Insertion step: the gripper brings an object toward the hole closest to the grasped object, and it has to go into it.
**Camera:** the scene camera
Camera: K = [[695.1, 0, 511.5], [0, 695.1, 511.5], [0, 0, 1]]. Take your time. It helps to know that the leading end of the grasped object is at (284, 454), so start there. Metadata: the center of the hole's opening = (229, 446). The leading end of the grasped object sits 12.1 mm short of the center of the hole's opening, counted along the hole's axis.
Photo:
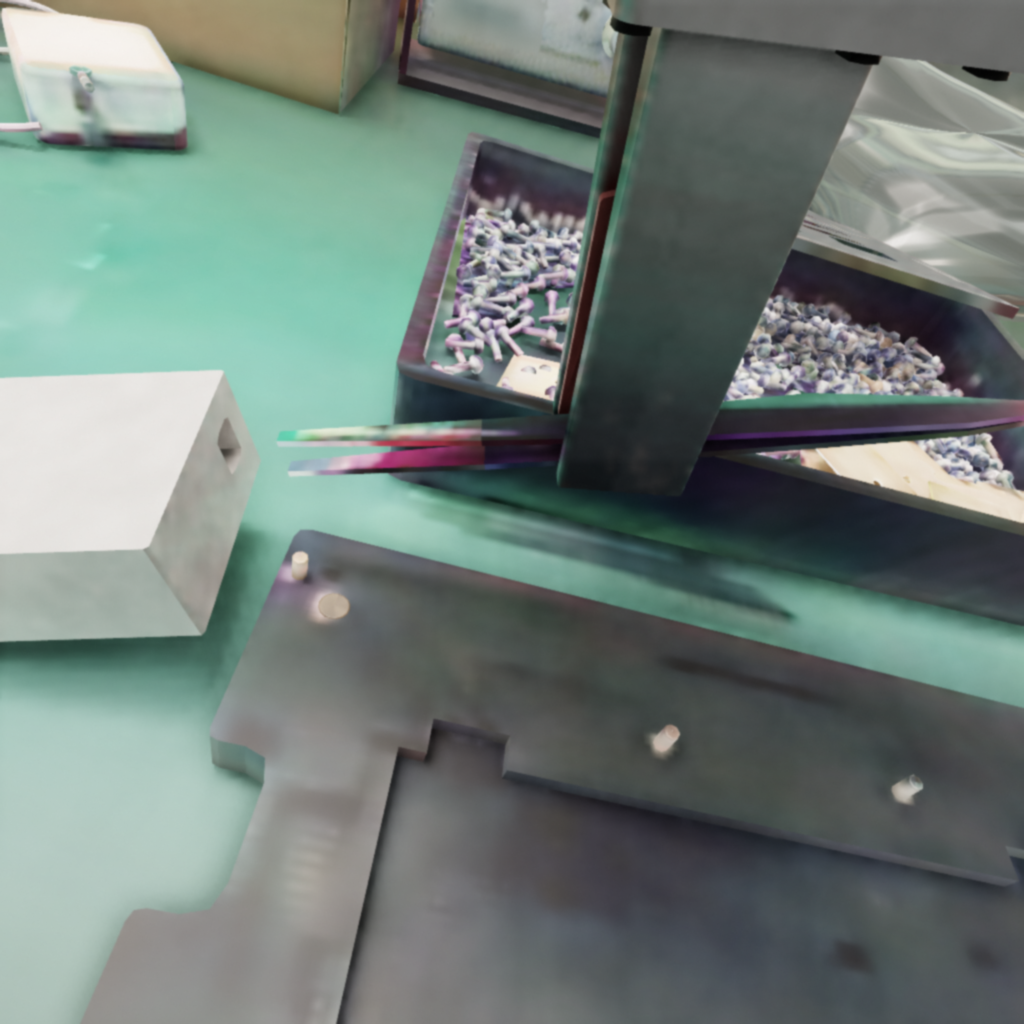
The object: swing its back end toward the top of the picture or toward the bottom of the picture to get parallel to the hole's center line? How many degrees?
1.2 degrees down
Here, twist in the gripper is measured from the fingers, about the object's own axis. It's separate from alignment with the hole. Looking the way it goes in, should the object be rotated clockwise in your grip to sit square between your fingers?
No
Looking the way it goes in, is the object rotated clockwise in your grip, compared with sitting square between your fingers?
Yes
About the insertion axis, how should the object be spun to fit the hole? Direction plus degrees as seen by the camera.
CCW 6.3°
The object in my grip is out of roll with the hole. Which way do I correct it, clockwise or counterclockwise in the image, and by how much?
Counterclockwise, by 6.3°.
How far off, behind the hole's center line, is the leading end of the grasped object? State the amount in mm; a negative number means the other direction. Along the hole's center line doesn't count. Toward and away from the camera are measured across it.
-4.9
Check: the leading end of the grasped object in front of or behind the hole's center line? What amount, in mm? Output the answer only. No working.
4.9 mm in front
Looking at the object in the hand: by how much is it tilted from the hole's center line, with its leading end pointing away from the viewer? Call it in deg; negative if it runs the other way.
0.6
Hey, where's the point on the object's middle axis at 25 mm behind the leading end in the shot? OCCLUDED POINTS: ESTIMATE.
(417, 446)
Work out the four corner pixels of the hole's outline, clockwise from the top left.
(226, 414), (242, 450), (233, 477), (215, 440)
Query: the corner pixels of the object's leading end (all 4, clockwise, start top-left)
(280, 431), (292, 466), (288, 476), (276, 441)
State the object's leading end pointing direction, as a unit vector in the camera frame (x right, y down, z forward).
[-1.00, 0.05, 0.03]
